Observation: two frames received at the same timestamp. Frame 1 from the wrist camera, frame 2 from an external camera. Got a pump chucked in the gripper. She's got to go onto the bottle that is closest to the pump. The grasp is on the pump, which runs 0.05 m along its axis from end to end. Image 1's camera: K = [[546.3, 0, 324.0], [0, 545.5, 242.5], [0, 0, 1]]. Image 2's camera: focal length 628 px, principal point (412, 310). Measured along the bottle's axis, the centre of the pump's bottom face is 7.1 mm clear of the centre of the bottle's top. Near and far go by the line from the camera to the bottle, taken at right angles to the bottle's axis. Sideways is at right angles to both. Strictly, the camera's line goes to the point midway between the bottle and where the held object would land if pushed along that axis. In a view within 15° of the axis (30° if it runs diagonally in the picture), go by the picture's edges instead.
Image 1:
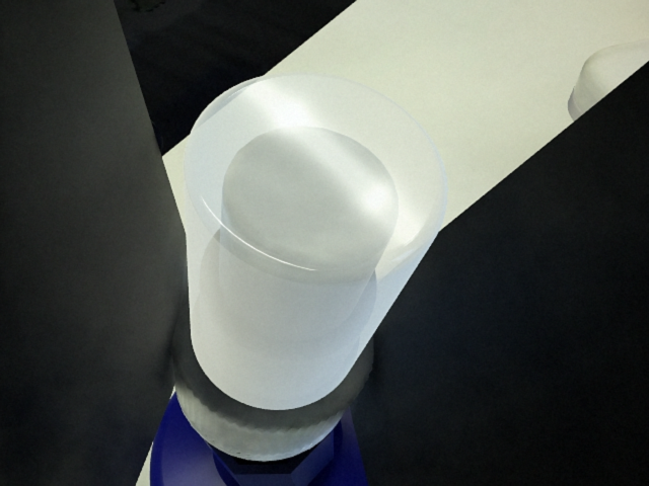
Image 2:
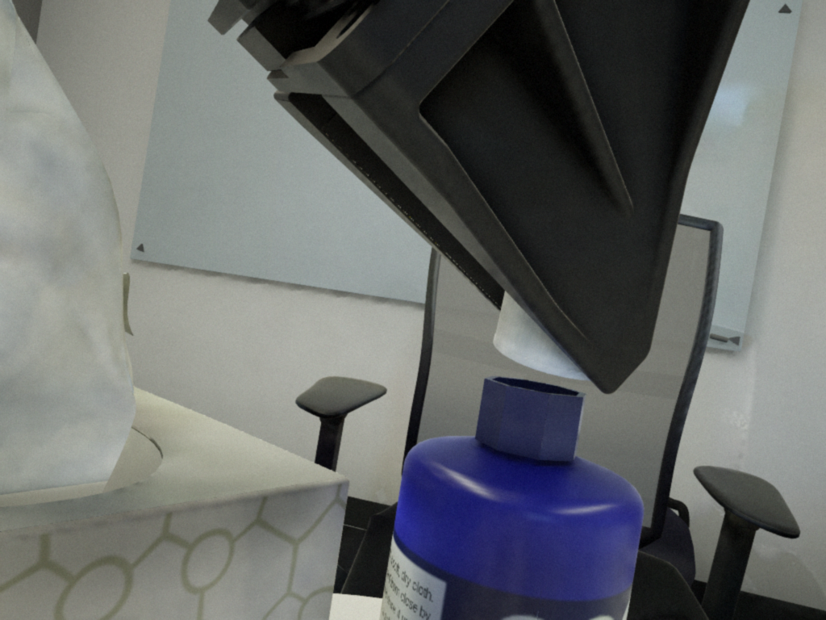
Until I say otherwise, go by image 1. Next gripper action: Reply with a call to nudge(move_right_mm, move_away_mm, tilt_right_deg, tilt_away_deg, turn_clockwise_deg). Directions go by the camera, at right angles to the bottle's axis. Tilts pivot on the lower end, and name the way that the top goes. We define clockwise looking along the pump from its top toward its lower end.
nudge(-2.0, -3.2, -10, 10, 0)
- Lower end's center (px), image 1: (265, 367)
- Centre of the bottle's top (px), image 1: (266, 407)
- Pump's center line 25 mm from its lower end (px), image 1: (284, 297)
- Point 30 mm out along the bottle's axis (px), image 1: (231, 315)
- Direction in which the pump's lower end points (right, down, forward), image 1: [-0.18, 0.52, 0.83]
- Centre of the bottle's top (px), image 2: (535, 385)
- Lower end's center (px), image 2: (556, 355)
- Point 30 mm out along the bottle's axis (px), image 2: (557, 247)
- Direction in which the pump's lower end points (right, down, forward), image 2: [-0.17, 0.95, 0.26]
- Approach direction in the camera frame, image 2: [-0.16, 0.99, 0.02]
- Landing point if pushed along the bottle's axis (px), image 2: (551, 387)
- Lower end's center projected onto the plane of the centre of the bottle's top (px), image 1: (271, 385)
